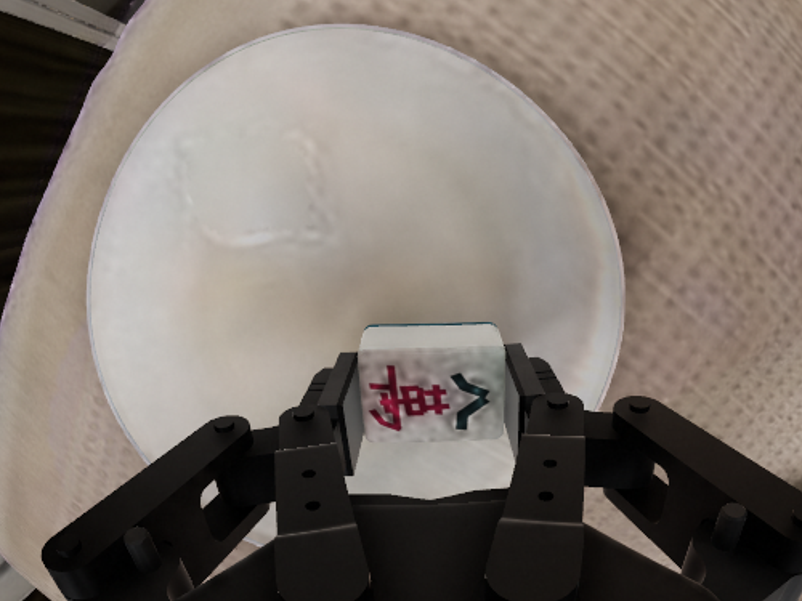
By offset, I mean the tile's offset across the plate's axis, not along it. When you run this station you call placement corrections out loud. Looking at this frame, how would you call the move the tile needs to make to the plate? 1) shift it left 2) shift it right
1

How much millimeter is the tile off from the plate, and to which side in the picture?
38.9 mm to the right

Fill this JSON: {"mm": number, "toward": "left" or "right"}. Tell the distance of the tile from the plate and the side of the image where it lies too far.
{"mm": 38.9, "toward": "right"}

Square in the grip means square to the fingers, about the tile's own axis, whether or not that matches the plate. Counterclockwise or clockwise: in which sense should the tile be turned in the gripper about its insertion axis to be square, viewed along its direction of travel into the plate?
Counterclockwise

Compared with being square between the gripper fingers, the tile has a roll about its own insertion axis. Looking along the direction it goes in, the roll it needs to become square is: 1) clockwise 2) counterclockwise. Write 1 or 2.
2

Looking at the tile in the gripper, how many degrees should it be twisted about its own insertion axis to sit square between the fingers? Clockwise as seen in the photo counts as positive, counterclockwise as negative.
-2°

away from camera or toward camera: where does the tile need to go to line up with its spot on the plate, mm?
toward camera, 5.4 mm

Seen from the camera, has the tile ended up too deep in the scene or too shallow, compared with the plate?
Too deep

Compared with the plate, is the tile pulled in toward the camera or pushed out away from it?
Pushed out

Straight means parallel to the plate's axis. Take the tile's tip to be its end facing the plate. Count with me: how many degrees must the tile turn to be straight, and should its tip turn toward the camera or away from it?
6 degrees, away from the camera.

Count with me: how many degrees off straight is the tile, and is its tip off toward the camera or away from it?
6 degrees, toward the camera.

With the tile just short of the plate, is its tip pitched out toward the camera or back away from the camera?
Out toward the camera
